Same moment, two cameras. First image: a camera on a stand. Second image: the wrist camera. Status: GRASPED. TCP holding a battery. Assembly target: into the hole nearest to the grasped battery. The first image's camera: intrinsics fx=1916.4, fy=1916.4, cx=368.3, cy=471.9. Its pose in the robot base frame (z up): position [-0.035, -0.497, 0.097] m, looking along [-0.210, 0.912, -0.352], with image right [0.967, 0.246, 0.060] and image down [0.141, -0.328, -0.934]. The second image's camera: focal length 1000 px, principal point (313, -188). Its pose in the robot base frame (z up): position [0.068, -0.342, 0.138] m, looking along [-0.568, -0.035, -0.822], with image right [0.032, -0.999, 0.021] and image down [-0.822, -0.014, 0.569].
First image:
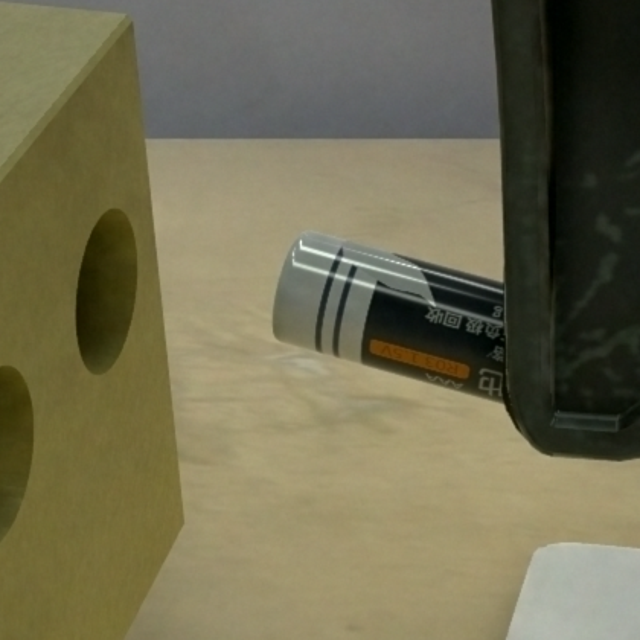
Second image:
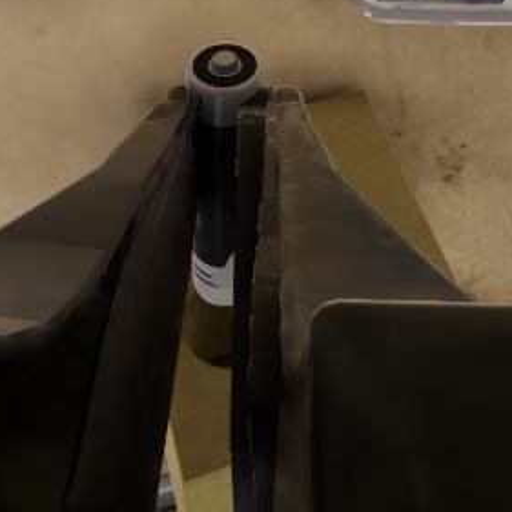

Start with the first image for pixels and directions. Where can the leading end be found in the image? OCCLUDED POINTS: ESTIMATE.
(288, 284)

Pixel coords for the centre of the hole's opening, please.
(107, 292)

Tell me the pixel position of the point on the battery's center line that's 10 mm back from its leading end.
(393, 313)

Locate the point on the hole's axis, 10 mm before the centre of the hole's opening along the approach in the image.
(209, 305)

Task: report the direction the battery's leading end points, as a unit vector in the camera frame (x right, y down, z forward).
[-0.95, -0.27, 0.16]

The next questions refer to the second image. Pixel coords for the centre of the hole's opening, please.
(229, 319)

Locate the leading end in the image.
(226, 278)

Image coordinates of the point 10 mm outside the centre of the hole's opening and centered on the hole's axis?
(228, 286)

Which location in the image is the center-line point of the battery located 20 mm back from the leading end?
(225, 184)

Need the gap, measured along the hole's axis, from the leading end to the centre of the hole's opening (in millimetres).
17.4

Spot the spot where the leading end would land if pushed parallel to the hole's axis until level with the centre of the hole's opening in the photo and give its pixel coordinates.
(228, 337)

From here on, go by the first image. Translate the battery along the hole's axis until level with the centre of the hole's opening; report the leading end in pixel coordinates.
(107, 261)

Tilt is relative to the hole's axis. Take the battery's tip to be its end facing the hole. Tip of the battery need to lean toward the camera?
No

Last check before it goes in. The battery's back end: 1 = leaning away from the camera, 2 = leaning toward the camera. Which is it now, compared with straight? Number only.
1

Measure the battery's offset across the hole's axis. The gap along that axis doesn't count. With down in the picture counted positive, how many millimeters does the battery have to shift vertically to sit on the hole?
2.8 mm

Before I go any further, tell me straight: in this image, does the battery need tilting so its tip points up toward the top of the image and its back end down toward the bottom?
No

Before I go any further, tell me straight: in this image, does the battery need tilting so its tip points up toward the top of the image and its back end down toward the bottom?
No
